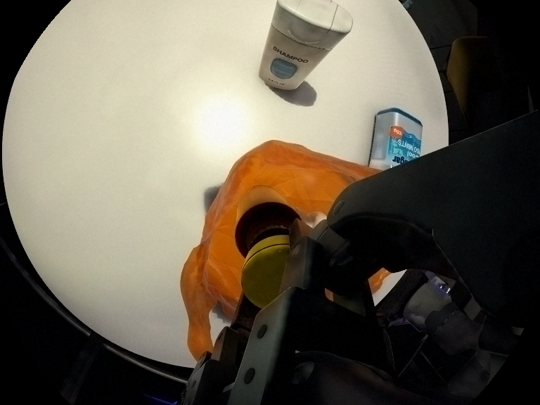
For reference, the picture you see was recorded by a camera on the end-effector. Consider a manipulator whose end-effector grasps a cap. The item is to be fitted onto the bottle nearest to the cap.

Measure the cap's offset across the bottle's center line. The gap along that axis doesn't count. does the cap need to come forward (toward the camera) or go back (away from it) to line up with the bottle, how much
forward, 2.0 mm

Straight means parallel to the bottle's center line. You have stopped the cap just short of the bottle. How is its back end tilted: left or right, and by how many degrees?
Left, 8°
